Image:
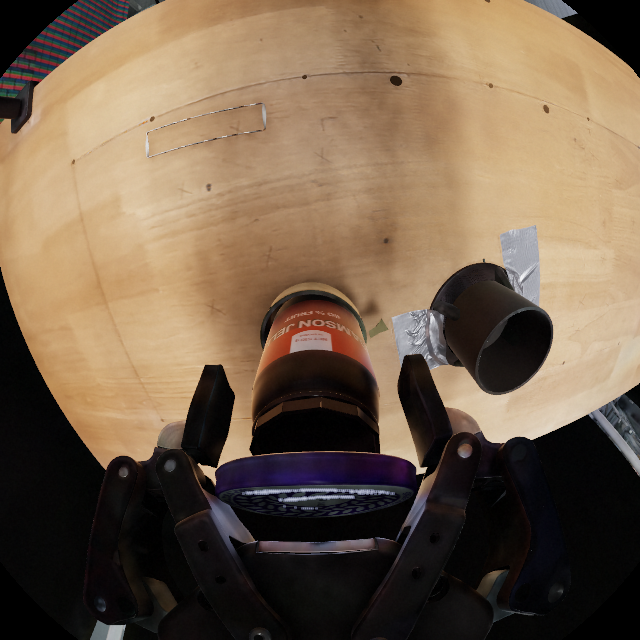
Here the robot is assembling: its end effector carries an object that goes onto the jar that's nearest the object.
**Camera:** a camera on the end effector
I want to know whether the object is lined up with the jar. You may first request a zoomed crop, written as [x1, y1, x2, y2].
[60, 230, 450, 620]
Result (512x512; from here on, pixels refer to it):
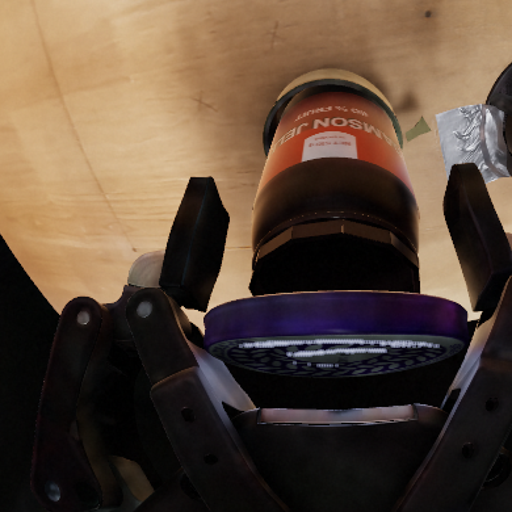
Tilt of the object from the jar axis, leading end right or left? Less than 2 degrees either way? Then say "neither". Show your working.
Leading end at (336, 333)
10 mm back along its center line: (337, 370)
If it were straight, that would be at (336, 366)
The difference has a component of 0.9 px right
At about 4.13 px/mm, that's 0.9 / 4.13 = 0.2 mm
Its tail end leans asin(0.2 / 10) = 1° that way, so its leading end points left
Final answer: neither
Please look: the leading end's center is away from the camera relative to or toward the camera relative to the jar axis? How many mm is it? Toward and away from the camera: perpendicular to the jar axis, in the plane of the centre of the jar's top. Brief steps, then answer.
Leading end at (336, 333), jar at (336, 295)
Gap along the axis ≈ 28.0 mm
Pushed straight on, it lands at (336, 259)
Its miss has a component of 36.5 px toward the camera
Scale that way ≈ 1.92 px/mm
Offset = 36.5 / 1.92 = 19.0 mm
Final answer: 19.0 mm toward
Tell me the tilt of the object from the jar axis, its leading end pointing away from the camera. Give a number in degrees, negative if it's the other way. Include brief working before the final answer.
Leading end at (336, 333)
10 mm back along its center line: (337, 370)
If it were straight, that would be at (336, 366)
The difference has a component of 5.2 px away from the camera
At about 1.7 px/mm, that's 5.2 / 1.7 = 3.1 mm
Its tail end leans asin(3.1 / 10) = 18° that way, so its leading end points toward the camera
Final answer: -18
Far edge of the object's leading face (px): (335, 356)
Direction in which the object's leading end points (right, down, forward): [-0.03, -0.67, 0.74]
